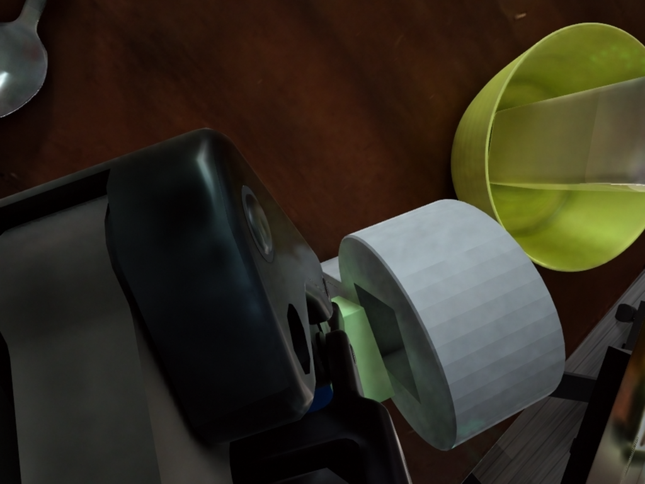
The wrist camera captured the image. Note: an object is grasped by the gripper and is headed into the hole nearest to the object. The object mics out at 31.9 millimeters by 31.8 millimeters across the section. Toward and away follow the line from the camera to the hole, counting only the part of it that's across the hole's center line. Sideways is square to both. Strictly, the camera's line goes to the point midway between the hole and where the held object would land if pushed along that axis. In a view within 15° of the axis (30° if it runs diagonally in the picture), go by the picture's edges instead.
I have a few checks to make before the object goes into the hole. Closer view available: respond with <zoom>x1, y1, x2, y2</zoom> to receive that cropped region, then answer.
<zoom>270, 230, 500, 460</zoom>
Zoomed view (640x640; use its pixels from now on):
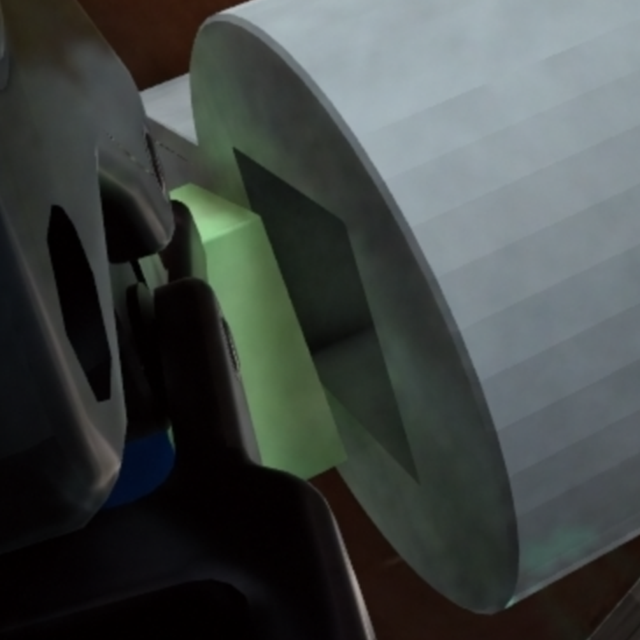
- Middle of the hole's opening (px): [317, 300]
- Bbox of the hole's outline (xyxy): [231, 145, 421, 487]
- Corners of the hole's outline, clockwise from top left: [231, 145], [344, 221], [421, 487], [298, 359]
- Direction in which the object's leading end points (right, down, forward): [0.91, -0.35, 0.21]
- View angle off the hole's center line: 74.7°
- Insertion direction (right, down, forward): [0.91, -0.35, 0.22]
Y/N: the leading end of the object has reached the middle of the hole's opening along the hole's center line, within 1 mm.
No
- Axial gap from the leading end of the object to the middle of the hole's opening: 3.1 mm
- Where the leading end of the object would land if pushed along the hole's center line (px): [282, 298]
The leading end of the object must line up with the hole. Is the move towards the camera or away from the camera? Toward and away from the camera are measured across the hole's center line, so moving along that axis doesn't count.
Towards
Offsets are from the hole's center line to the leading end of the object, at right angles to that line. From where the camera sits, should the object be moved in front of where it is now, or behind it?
in front
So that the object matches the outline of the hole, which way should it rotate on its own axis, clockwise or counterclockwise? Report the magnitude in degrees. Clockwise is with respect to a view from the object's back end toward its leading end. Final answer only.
Clockwise, 9.6°
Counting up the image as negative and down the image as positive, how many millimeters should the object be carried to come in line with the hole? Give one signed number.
+2.1 mm
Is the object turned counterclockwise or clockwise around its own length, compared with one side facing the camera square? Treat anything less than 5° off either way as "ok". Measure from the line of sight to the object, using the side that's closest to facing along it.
Clockwise
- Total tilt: 0.4°
